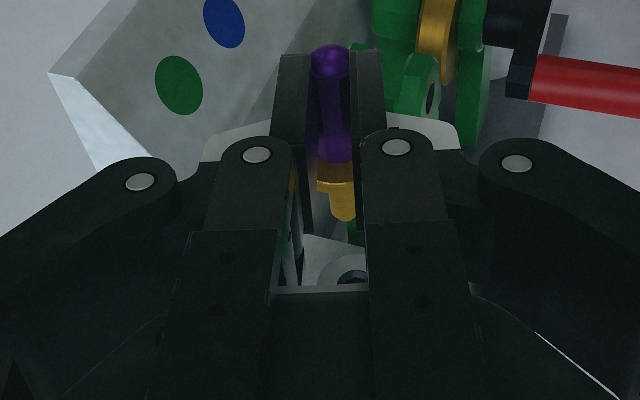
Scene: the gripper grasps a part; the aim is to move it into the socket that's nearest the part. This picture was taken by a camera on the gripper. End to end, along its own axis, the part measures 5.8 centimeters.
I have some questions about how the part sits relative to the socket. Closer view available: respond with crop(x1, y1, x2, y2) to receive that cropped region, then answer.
crop(250, 100, 500, 350)
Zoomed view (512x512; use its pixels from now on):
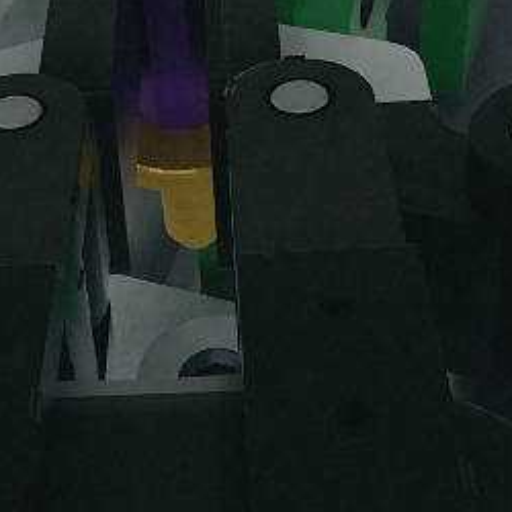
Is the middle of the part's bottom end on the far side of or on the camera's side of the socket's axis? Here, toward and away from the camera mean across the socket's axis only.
Camera's side
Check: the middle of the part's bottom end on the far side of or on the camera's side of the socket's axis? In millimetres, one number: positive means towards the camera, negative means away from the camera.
4
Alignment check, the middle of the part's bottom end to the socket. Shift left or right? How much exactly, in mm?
0 mm
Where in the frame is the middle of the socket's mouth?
[216, 380]
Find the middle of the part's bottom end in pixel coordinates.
[196, 235]
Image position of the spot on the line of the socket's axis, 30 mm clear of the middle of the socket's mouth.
[203, 268]
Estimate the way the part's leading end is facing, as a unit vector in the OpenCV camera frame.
[0.09, 0.61, 0.78]
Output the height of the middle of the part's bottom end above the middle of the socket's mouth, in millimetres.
43
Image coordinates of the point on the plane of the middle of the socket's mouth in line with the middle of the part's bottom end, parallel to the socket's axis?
[216, 403]
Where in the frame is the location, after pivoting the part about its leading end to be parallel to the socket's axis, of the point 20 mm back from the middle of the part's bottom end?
[185, 136]
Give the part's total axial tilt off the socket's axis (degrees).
1
